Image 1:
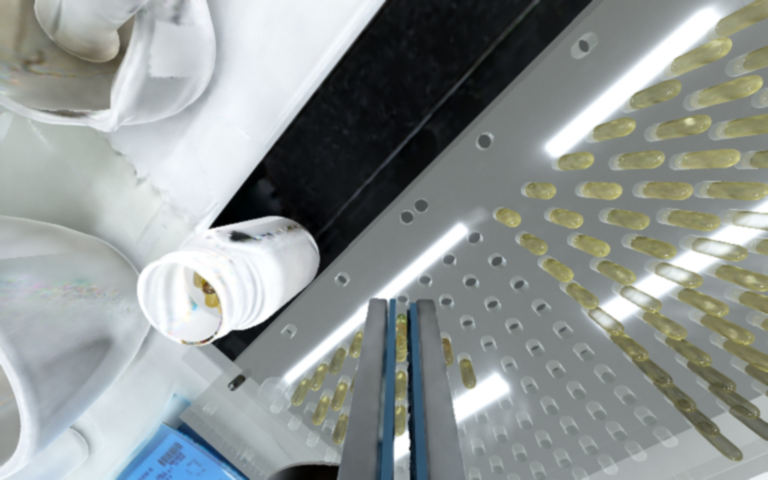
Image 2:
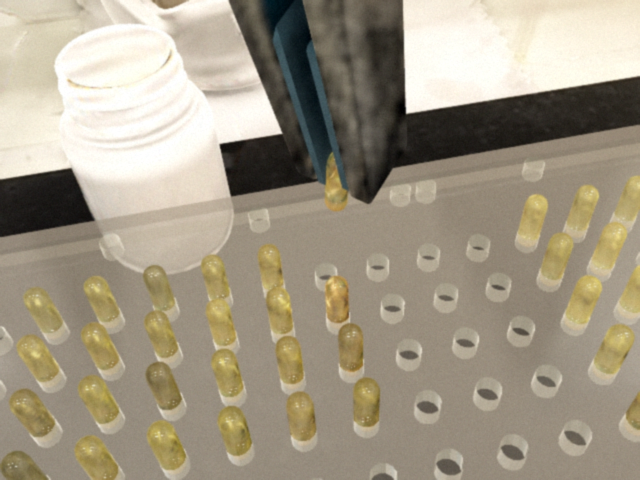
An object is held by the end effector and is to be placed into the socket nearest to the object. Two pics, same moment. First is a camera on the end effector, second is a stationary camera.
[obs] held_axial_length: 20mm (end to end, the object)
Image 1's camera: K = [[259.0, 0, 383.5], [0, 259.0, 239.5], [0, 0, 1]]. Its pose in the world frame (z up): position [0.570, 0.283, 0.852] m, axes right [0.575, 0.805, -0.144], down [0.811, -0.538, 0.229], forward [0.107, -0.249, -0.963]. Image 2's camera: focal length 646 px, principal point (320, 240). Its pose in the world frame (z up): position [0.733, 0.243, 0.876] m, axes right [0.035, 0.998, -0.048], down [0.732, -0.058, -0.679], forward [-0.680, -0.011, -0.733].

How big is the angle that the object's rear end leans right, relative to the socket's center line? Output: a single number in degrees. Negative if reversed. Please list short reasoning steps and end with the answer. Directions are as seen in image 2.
Leading end at (335, 207)
10 mm back along its center line: (337, 180)
If it were straight, that would be at (334, 179)
The difference has a component of 2.4 px right
At about 3.96 px/mm, that's 2.4 / 3.96 = 0.6 mm
Its rear end leans asin(0.6 / 10) = 3° that way, so its leading end points left
So: 3

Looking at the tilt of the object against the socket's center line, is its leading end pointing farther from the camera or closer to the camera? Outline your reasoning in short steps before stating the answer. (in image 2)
Leading end at (335, 207)
10 mm back along its center line: (337, 180)
If it were straight, that would be at (334, 179)
The difference has a component of 1.4 px closer to the camera
At about 2.66 px/mm, that's 1.4 / 2.66 = 0.5 mm
Its rear end leans asin(0.5 / 10) = 3° that way, so its leading end points farther from the camera
So: Farther

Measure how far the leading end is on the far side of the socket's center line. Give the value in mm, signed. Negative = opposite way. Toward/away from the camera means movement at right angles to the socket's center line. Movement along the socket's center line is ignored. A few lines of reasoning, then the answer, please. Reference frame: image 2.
Image 2: leading end at (335, 207), socket at (325, 271)
Image 1: leading end at (401, 317), socket at (402, 301)
Let g be the gap along the axis, d the offset away from image 2's camera, and s the offset to the right in image 2
s ≈ 3.6 mm
In image 2 it looks 16.5 mm out along the axis: 0.64 g + 0.77 d - 0.01 s = 16.5
In image 1 it looks 6.2 mm out along the axis: 0.45 g - 0.65 d - 0.61 s = 6.2
Solving: g = 22.6 mm, d = 2.7 mm
So: 2.7
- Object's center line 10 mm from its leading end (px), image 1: (401, 331)
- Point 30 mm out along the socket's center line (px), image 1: (396, 337)
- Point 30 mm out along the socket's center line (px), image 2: (321, 195)
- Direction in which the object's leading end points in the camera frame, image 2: [-0.01, 0.64, 0.77]
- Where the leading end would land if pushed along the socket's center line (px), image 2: (338, 263)
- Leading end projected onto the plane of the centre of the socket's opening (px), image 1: (405, 293)
